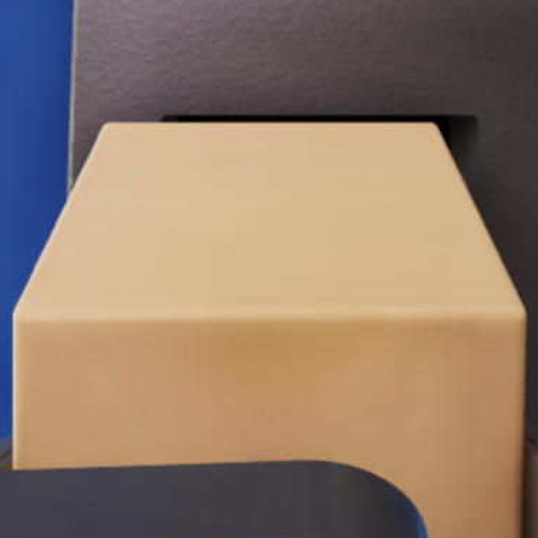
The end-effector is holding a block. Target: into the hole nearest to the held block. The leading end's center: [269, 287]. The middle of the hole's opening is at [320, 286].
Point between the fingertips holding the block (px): [260, 439]
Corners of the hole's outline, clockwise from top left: [160, 114], [478, 114], [486, 466], [153, 468]
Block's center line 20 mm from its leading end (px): [269, 355]
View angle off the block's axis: 28.5 deg
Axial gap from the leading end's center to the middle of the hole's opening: 11.0 mm
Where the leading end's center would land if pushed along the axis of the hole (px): [270, 267]
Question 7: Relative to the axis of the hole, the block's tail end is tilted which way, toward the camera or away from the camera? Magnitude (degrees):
10.7 deg away
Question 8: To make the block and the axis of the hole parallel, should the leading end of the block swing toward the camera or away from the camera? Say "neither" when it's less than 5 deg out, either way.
Away
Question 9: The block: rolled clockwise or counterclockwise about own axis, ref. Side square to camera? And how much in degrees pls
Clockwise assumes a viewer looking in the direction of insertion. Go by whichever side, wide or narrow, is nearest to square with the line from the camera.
0.3 deg clockwise
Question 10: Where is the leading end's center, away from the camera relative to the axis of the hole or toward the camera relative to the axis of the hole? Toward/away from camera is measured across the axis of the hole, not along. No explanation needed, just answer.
Toward
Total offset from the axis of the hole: 10.1 mm
